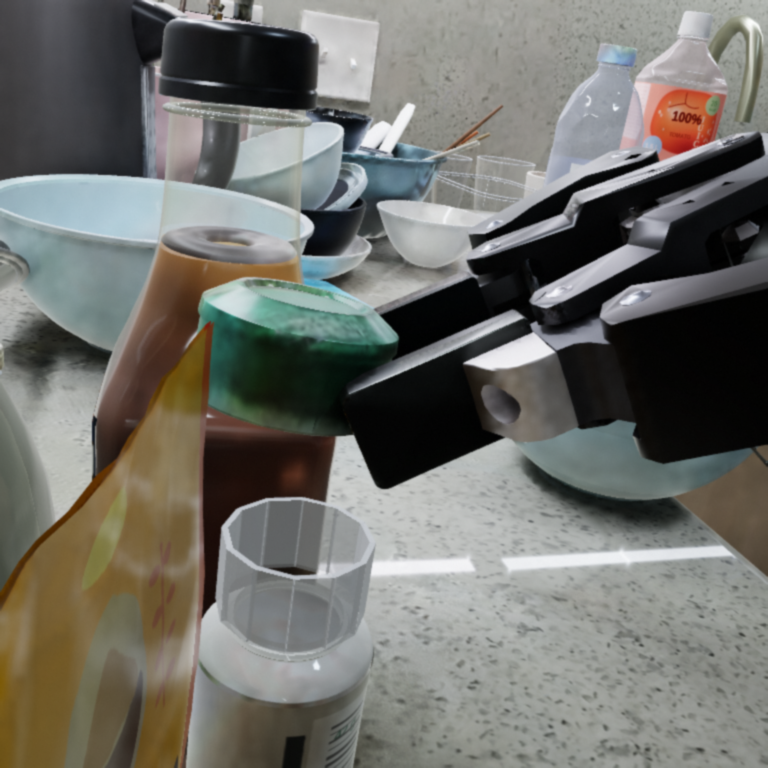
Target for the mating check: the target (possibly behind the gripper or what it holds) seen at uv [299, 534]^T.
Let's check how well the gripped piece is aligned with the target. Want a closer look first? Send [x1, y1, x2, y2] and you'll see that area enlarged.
[50, 230, 440, 620]
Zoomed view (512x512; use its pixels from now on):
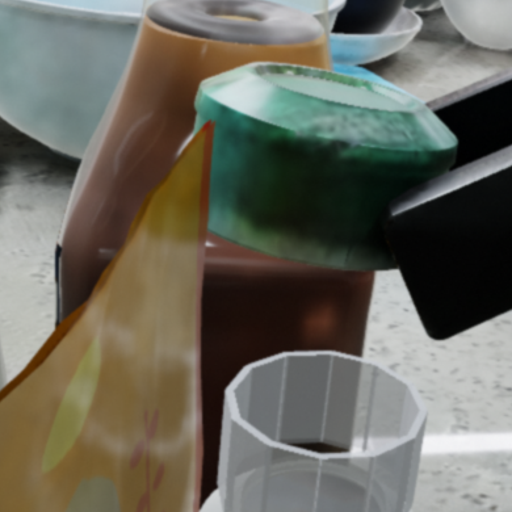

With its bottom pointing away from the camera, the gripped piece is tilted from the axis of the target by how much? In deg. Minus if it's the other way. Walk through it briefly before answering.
If it were straight, the gripped piece would be seen about 67° from end-on
It's seen about 73° from end-on
Its tail end leans 73 - 67 = 6° further from the camera, so its bottom points nearer to the camera
Answer: -6

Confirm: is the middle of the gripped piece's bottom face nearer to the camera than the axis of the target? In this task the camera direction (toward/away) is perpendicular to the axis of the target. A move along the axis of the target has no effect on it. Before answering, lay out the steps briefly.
Bottom at [306, 226], target at [327, 400]
Gap along the axis ≈ 30.1 mm
Pushed straight on, it lands at [288, 391]
Its miss has a component of 4.6 px further from the camera
Scale that way ≈ 3.17 px/mm
Offset = 4.6 / 3.17 = 1.5 mm
Answer: No

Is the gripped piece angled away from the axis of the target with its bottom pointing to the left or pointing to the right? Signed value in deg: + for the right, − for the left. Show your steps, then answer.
Bottom at [306, 226]
20 mm back along its center line: [331, 104]
If it were straight, that would be at [319, 105]
The difference has a component of 12.0 px to the right
At about 6.6 px/mm, that's 12.0 / 6.6 = 1.8 mm
Its tail end leans asin(1.8 / 20) = 5° that way, so its bottom points to the left
Answer: -5
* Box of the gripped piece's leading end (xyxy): [180, 186, 427, 274]
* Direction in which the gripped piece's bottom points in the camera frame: [-0.23, 0.94, 0.25]
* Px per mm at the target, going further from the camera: 3.2
